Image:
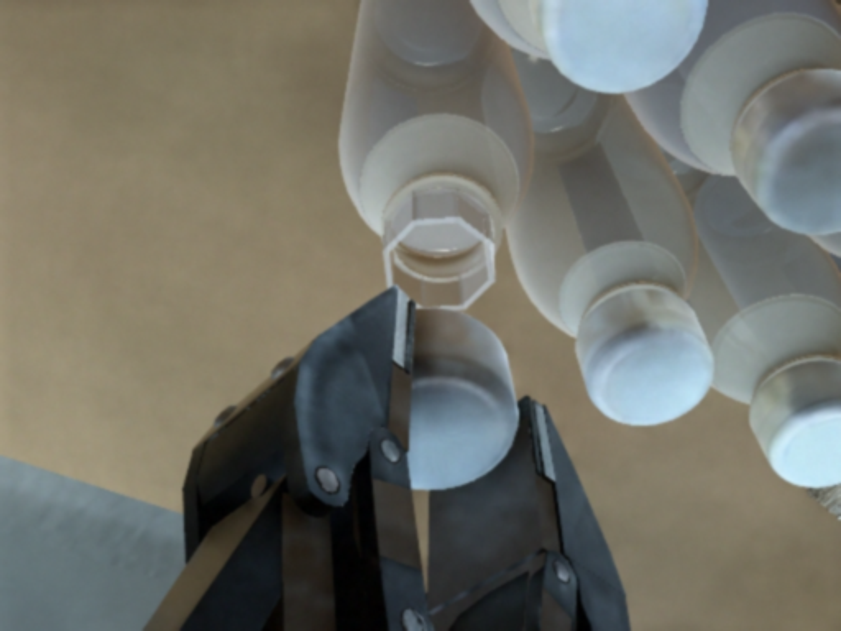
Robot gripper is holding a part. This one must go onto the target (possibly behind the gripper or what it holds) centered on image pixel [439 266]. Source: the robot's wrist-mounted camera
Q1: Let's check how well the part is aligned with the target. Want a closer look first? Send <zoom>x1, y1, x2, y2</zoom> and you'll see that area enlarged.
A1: <zoom>230, 170, 620, 560</zoom>
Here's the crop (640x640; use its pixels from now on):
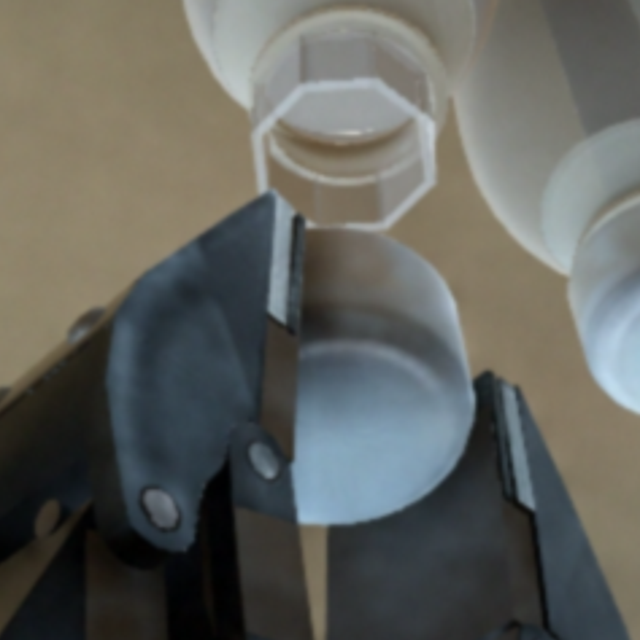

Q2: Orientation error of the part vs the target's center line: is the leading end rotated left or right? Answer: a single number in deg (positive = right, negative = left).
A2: -3

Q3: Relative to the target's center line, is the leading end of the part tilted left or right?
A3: left

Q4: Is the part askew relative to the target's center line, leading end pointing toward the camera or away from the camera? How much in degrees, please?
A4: away, 2°

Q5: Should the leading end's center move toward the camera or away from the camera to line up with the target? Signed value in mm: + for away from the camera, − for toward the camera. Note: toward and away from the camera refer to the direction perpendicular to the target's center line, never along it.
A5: -5.4
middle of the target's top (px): (344, 159)
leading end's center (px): (326, 334)
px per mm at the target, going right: 7.2
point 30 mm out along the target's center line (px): (352, 289)

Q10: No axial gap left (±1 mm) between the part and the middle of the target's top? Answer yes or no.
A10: no
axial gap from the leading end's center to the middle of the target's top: 31.9 mm
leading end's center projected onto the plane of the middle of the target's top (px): (321, 192)
